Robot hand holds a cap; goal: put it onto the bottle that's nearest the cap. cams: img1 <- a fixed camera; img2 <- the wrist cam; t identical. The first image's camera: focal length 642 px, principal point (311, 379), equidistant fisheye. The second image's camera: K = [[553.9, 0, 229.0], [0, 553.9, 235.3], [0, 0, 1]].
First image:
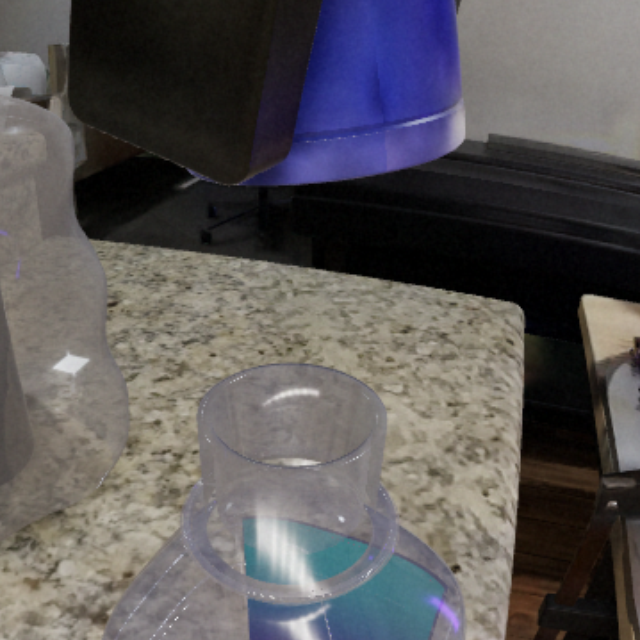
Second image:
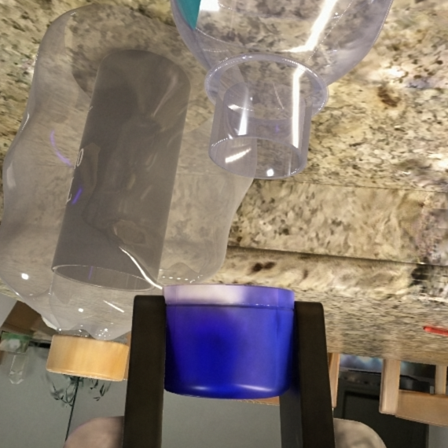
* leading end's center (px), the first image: (324, 142)
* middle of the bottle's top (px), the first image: (292, 412)
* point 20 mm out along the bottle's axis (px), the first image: (295, 272)
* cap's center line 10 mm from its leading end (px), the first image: (313, 54)
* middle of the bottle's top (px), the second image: (257, 158)
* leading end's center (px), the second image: (228, 289)
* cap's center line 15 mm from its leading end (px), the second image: (225, 355)
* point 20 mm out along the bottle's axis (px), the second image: (247, 232)
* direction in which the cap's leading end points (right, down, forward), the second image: [0.03, -0.98, 0.18]
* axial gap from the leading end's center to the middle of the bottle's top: 35.0 mm
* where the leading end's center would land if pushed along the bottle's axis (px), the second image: (246, 154)
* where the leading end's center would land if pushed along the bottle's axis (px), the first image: (312, 404)
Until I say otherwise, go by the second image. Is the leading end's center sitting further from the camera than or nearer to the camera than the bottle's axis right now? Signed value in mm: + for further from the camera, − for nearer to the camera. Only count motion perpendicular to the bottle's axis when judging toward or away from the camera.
-1.7
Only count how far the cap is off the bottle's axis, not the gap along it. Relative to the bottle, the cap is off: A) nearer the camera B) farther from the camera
A
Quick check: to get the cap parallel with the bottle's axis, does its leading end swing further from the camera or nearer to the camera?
further
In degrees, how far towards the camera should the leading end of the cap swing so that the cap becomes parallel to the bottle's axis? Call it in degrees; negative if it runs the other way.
-7.3
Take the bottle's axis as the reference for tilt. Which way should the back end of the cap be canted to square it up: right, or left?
It should be canted left.
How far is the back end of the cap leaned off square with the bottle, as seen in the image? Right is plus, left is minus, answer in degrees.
5.7°
